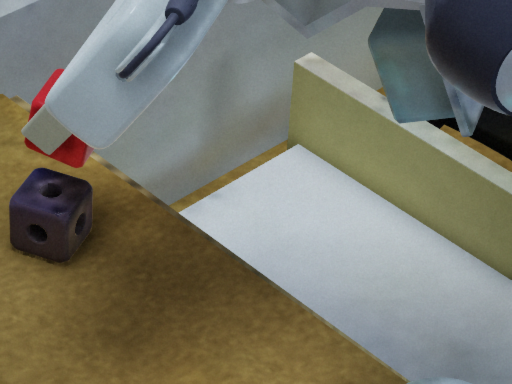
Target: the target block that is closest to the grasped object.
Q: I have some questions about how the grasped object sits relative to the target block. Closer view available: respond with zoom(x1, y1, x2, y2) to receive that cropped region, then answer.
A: zoom(0, 70, 180, 250)
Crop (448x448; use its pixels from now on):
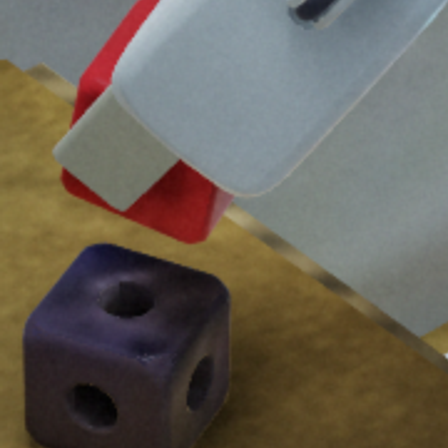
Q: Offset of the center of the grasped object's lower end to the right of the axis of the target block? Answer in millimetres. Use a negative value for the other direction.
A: +6.7
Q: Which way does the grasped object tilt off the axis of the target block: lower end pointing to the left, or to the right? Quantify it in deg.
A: 9° left
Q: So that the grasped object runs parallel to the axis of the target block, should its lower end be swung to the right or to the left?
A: Right
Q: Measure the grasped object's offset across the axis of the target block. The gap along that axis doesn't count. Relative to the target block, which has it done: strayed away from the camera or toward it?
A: away
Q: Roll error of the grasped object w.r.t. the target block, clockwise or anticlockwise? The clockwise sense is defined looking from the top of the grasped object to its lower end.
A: Anticlockwise
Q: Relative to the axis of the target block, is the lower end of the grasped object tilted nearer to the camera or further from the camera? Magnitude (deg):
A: 6° further
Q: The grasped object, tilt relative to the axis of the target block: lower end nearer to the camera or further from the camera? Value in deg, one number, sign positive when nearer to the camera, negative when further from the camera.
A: -6
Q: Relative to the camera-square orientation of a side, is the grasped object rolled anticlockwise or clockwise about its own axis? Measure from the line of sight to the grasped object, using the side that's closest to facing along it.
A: Clockwise
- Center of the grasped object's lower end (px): (158, 178)
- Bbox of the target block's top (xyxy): [21, 233, 231, 365]
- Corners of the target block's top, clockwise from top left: (91, 233), (231, 275), (163, 365), (21, 321)
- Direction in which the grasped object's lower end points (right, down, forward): [-0.22, 0.70, 0.68]
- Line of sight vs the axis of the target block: 51°
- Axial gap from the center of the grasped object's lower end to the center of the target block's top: 24.9 mm
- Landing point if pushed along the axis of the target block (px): (158, 270)
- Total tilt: 10°
